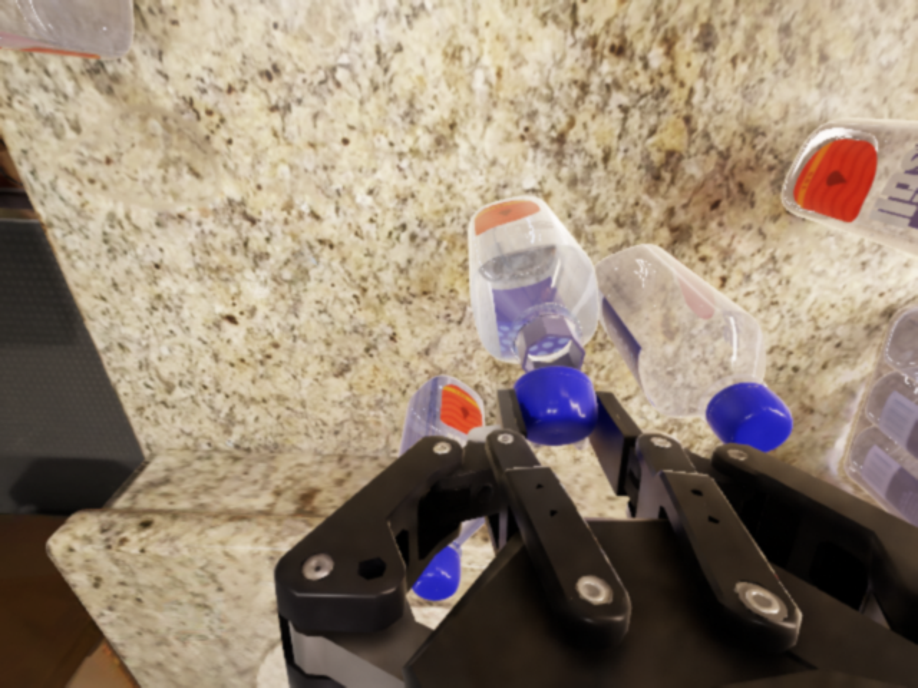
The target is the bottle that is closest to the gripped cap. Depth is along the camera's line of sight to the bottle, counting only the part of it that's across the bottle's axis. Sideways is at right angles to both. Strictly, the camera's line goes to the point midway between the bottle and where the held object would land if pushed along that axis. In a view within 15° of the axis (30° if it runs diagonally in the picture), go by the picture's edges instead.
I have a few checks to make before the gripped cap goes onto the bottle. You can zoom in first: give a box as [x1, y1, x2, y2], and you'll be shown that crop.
[480, 300, 630, 450]
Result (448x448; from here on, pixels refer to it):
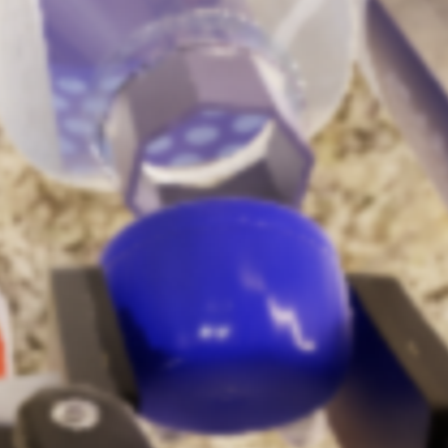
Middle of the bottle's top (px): x=219, y=182
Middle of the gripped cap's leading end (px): x=213, y=256
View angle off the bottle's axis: 34°
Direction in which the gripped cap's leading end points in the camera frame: [0.03, -0.81, 0.59]
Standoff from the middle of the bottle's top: 10.2 mm
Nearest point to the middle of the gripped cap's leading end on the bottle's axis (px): x=233, y=223
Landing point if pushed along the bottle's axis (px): x=200, y=214
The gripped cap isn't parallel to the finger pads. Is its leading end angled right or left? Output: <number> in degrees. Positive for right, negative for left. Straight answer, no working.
0
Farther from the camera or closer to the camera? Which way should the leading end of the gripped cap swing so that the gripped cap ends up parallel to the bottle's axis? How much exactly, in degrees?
Farther, 22°
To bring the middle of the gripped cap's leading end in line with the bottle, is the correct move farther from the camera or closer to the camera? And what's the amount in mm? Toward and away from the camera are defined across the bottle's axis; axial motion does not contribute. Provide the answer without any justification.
Closer, 4.3 mm
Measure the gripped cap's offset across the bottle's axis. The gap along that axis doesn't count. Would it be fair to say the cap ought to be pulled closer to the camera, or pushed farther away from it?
pulled
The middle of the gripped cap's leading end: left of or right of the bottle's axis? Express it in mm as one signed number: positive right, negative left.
-3.8
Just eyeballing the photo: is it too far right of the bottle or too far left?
It's too far left.
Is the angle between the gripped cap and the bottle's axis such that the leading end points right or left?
Right
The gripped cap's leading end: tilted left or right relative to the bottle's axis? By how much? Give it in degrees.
Right, 10°
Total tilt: 24°
